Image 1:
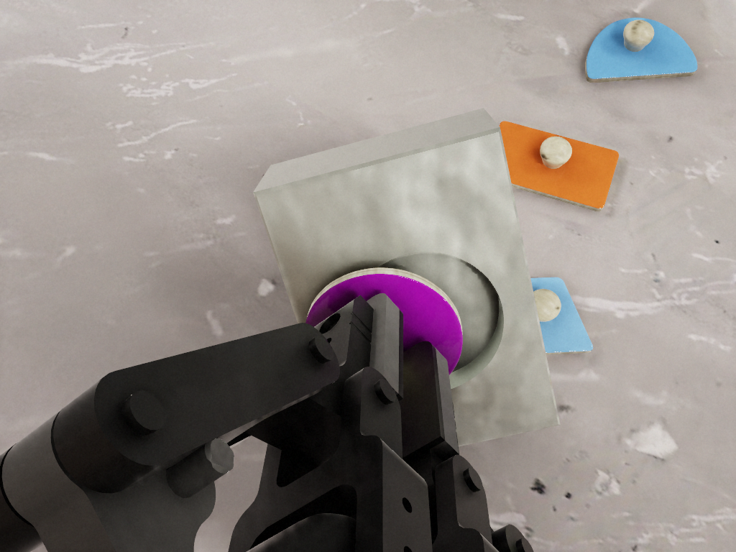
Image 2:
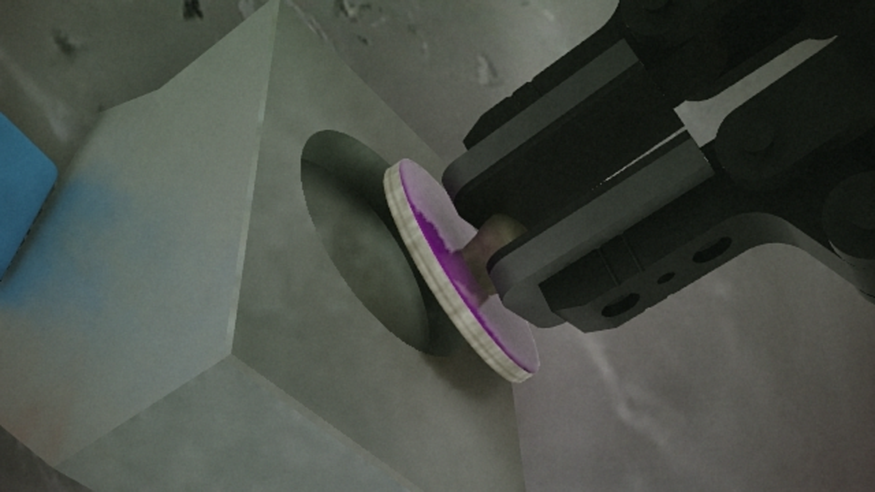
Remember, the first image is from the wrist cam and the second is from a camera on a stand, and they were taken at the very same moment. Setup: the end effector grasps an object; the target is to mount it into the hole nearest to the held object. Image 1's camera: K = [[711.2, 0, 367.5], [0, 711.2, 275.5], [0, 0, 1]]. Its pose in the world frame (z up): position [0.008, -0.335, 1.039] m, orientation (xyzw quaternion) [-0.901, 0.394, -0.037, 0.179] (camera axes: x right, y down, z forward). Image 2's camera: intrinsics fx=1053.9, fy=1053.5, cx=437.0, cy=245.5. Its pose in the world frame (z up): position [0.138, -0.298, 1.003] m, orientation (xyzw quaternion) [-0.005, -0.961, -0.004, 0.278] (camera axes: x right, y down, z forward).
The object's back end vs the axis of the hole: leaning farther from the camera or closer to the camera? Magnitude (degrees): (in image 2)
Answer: 10 deg farther

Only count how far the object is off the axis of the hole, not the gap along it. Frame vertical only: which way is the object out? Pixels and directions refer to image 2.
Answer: Toward the bottom

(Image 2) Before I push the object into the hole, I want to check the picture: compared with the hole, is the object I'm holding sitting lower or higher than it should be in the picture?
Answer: lower

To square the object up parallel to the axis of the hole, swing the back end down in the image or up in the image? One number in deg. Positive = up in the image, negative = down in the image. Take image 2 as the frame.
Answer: 0

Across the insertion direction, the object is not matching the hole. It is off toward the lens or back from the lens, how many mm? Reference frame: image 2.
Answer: Back from the lens, 4.0 mm.

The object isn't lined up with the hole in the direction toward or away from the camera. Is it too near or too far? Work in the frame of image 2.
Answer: Too far
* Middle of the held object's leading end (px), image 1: [383, 333]
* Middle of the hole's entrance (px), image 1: [424, 325]
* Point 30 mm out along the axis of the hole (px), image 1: [431, 380]
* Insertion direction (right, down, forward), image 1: [0.02, -0.37, 0.93]
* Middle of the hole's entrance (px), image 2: [389, 240]
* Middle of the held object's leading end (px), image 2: [455, 274]
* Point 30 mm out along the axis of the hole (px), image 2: [536, 146]
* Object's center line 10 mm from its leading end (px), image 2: [504, 243]
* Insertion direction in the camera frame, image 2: [-0.78, 0.49, 0.38]
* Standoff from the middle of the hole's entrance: 5.1 mm
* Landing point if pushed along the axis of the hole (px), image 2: [431, 288]
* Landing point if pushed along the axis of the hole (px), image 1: [383, 325]

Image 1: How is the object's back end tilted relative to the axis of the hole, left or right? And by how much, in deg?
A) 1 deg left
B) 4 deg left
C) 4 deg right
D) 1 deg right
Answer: B

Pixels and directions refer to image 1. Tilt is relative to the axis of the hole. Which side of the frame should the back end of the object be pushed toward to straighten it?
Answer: Right

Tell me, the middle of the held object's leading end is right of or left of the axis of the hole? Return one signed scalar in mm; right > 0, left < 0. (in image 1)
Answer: -11.4
